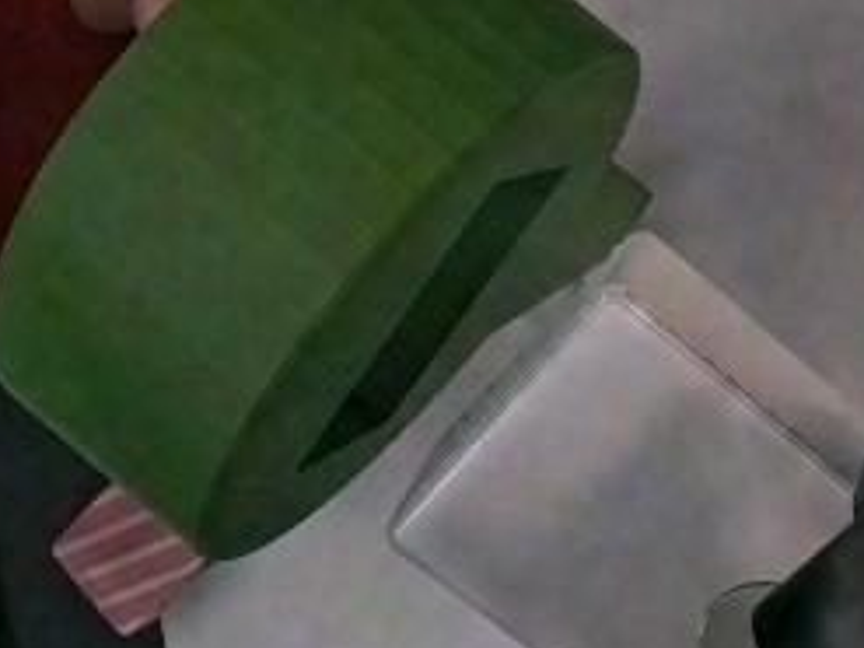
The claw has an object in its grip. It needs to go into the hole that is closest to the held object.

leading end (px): (507, 374)
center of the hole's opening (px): (435, 315)
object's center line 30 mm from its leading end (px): (714, 545)
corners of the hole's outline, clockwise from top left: (496, 181), (573, 163), (388, 421), (291, 476)
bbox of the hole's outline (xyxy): [291, 163, 573, 476]
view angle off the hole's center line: 78°
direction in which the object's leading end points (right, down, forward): [-0.76, -0.63, -0.19]
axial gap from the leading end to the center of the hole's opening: 13.4 mm
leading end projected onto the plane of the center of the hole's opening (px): (412, 295)
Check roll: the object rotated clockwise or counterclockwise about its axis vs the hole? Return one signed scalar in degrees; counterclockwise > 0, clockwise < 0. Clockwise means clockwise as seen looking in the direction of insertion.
1
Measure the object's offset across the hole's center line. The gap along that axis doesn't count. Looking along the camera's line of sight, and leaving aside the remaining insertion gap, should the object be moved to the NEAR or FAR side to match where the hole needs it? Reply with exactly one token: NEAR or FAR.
FAR
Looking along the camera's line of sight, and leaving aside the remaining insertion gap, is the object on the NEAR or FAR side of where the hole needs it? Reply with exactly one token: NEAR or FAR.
NEAR
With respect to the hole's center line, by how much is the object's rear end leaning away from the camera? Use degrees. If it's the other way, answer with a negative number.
13
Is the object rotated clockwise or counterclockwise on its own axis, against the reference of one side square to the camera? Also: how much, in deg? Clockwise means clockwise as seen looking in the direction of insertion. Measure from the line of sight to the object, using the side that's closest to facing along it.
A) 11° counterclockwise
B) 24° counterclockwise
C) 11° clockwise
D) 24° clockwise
B
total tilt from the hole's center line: 13°
